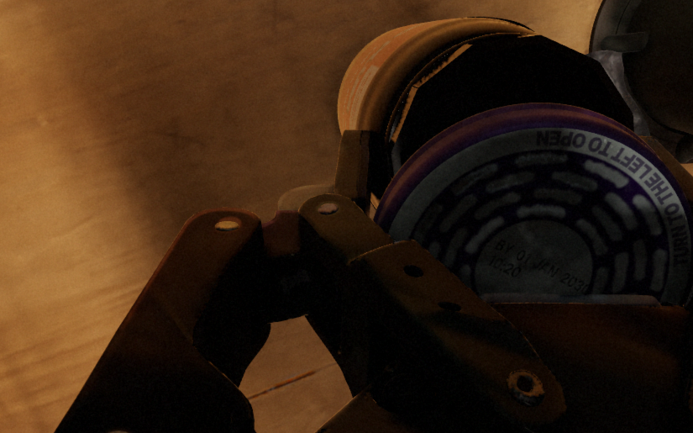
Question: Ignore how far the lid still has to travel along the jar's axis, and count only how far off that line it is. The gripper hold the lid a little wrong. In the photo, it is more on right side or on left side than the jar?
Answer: Left side
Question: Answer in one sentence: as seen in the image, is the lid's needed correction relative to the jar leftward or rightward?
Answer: Its needed correction is rightward.
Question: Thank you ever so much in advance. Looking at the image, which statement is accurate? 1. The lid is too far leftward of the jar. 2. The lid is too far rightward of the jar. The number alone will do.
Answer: 1
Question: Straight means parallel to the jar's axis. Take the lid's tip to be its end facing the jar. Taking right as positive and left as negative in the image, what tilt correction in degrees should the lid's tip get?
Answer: -7°
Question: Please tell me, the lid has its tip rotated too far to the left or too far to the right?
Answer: Too far to the right.
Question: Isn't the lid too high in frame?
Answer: No
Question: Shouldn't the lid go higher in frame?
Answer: Yes
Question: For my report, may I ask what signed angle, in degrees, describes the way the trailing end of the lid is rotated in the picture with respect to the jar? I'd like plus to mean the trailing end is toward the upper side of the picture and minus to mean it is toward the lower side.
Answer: -8°
